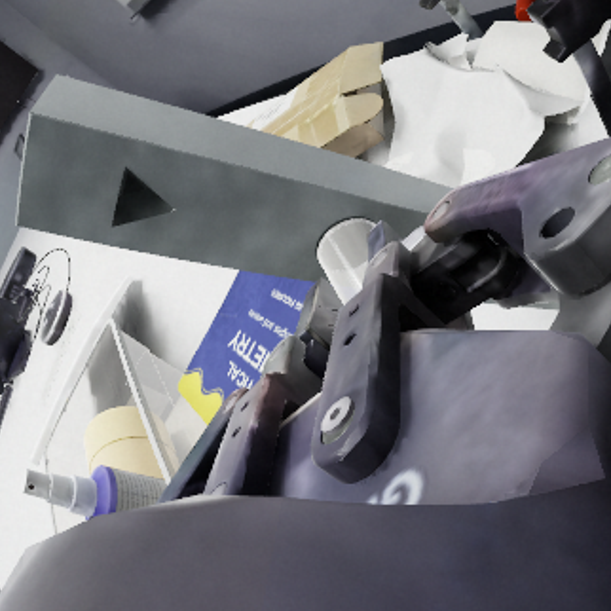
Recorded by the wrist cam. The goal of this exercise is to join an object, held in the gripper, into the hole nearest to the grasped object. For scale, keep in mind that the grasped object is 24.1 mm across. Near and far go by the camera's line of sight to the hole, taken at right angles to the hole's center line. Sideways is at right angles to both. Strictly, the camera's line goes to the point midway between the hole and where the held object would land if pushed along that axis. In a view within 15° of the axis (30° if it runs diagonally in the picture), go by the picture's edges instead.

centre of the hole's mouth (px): (349, 246)
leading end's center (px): (349, 246)
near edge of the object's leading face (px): (337, 224)
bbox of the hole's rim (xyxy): [315, 216, 381, 273]
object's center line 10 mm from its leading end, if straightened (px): (359, 263)
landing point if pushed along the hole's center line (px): (347, 241)

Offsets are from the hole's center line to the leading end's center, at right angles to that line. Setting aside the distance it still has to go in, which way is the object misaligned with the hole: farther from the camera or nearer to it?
Nearer

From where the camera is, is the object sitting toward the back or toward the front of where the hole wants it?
front
